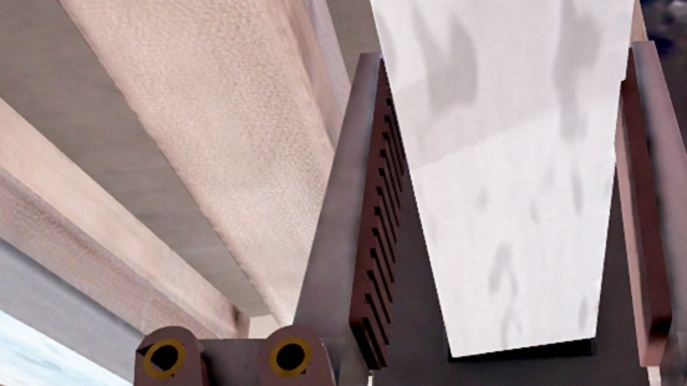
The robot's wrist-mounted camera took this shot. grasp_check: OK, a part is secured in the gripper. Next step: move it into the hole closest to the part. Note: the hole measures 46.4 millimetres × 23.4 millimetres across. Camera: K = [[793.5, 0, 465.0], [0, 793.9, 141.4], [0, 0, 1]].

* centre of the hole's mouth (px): (518, 321)
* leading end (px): (518, 317)
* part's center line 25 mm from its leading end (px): (516, 277)
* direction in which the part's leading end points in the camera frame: [0.08, 0.61, 0.79]
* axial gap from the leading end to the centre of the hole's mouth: 3.9 mm
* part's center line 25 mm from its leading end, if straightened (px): (518, 283)
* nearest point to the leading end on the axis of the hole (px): (518, 316)
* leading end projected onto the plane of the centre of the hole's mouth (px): (518, 322)
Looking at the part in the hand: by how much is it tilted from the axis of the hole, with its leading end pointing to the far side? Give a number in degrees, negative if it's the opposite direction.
-4
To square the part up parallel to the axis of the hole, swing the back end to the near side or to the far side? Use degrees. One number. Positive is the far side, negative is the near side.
-4
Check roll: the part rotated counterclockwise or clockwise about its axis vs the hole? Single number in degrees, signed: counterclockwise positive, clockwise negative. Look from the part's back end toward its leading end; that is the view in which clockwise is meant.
6
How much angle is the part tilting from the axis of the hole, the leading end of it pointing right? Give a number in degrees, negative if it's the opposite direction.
1
